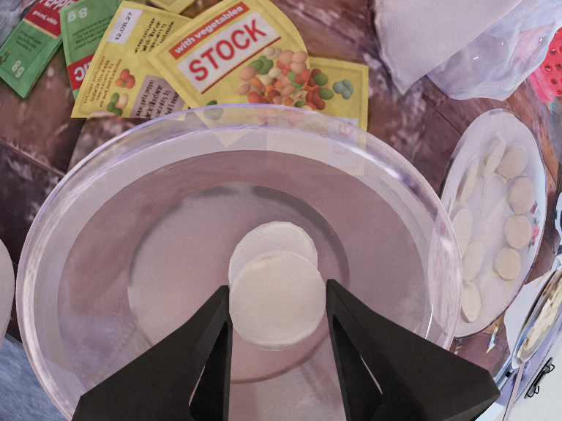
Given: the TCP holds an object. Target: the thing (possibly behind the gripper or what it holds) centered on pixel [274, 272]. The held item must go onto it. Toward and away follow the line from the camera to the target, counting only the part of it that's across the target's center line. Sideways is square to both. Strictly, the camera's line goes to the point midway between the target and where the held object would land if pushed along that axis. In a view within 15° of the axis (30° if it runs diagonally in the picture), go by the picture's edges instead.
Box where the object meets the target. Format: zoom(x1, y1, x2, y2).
zoom(180, 140, 410, 370)
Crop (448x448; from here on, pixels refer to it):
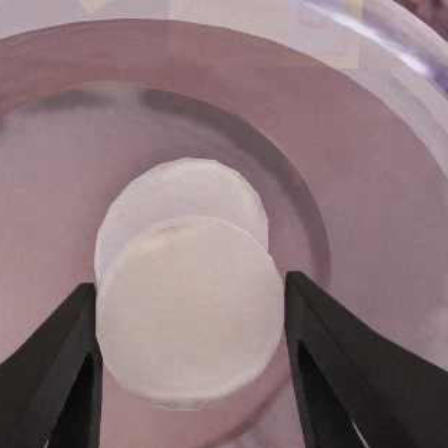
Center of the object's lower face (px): (191, 315)
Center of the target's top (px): (184, 257)
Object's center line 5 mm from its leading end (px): (196, 326)
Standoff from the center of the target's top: 2.58 cm
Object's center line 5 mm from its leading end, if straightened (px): (196, 326)
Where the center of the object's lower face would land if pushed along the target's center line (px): (170, 269)

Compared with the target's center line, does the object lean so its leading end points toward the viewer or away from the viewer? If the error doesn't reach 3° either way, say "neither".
neither

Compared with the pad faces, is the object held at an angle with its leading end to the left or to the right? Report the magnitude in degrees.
Left, 11°
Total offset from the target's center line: 0.47 cm
